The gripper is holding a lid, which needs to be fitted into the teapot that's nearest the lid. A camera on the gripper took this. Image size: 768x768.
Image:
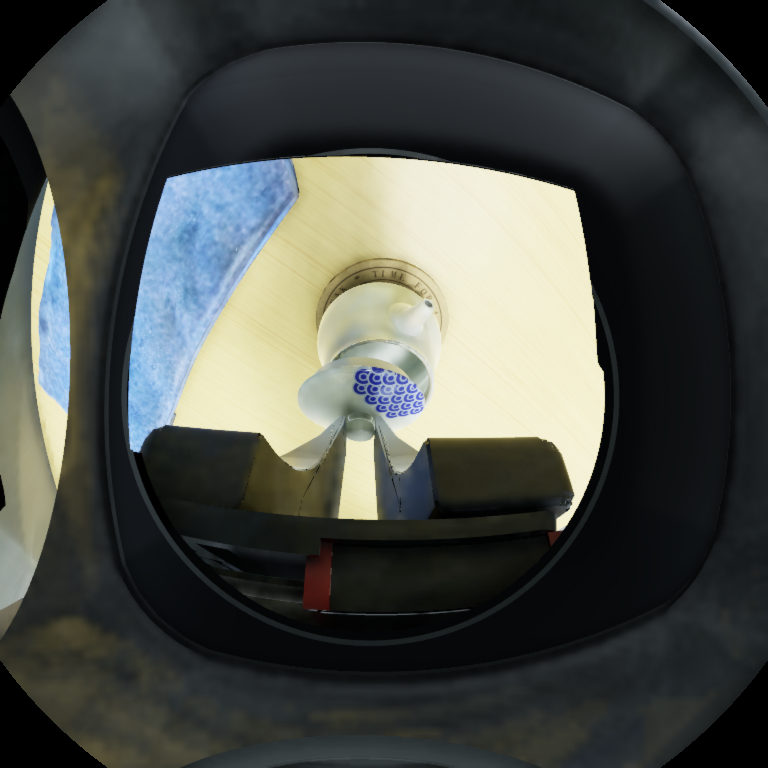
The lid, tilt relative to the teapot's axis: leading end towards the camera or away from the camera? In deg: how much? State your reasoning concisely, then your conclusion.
If it were straight, the lid would be seen about 37° from end-on
It's seen about 56° from end-on
Its rear end leans 56 - 37 = 19° away from the camera, so its leading end points towards the camera
Final answer: 19 degrees towards

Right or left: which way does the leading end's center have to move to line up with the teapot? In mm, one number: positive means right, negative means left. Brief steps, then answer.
Leading end at x=361, y=387, teapot at x=379, y=388
Gap along the axis ≈ 11.8 mm
Pushed straight in, it lands at x=362, y=374
Its miss has a component of 17.2 px left
Scale that way ≈ 1.81 px/mm
Offset = 17.2 / 1.81 = 9.5 mm
Final answer: +9.5

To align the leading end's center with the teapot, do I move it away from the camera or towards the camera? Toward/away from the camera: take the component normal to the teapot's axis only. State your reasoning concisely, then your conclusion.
Leading end at x=361, y=387, teapot at x=379, y=388
Gap along the axis ≈ 11.8 mm
Pushed straight in, it lands at x=362, y=374
Its miss has a component of 13.6 px towards the camera
Scale that way ≈ 1.46 px/mm
Offset = 13.6 / 1.46 = 9.3 mm
Final answer: Away

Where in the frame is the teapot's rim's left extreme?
x=327, y=386

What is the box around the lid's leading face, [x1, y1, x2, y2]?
[312, 355, 411, 412]

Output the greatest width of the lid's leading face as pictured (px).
100

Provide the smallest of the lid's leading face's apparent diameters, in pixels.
57

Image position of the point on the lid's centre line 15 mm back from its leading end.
x=360, y=412

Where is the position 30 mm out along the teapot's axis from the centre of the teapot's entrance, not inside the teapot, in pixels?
x=379, y=425

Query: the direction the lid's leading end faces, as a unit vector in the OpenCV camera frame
[0.00, -0.82, 0.58]

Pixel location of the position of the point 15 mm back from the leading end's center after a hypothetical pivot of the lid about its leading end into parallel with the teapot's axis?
x=360, y=406
